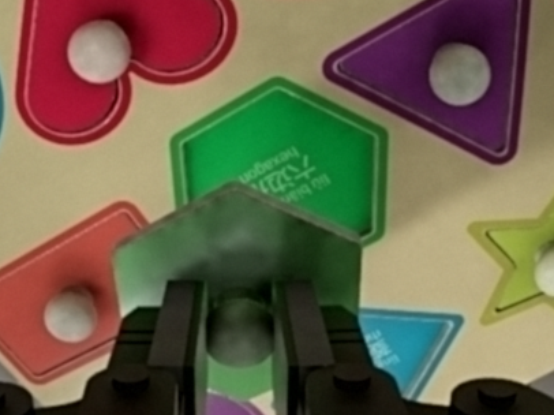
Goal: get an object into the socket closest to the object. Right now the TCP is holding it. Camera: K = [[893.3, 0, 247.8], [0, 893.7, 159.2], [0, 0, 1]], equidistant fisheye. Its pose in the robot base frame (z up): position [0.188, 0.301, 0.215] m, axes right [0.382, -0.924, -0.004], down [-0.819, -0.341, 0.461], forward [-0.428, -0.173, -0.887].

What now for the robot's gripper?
Tilt the object's back end 3 deg closer to the camera, pivoting on its leading end. Move the object 8.9 mm right and 6.1 mm farther from the camera. Then guide it straight in.
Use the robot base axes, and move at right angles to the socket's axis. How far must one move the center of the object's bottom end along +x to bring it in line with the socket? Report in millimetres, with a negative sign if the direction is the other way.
-2.0
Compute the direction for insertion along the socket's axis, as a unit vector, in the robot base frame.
[0.00, 0.00, -1.00]
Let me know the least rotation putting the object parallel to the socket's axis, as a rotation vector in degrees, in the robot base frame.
[-2, 3, 0]
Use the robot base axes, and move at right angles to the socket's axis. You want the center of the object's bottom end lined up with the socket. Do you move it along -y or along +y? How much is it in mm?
10.6 mm -y
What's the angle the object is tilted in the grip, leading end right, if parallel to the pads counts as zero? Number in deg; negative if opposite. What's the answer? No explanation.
0
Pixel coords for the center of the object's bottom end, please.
(239, 294)
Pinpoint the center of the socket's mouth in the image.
(280, 188)
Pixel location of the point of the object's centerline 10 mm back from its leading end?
(239, 330)
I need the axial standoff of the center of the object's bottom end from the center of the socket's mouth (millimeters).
50.3
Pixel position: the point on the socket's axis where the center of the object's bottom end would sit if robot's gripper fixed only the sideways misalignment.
(287, 320)
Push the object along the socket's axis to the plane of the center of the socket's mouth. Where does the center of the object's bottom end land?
(242, 166)
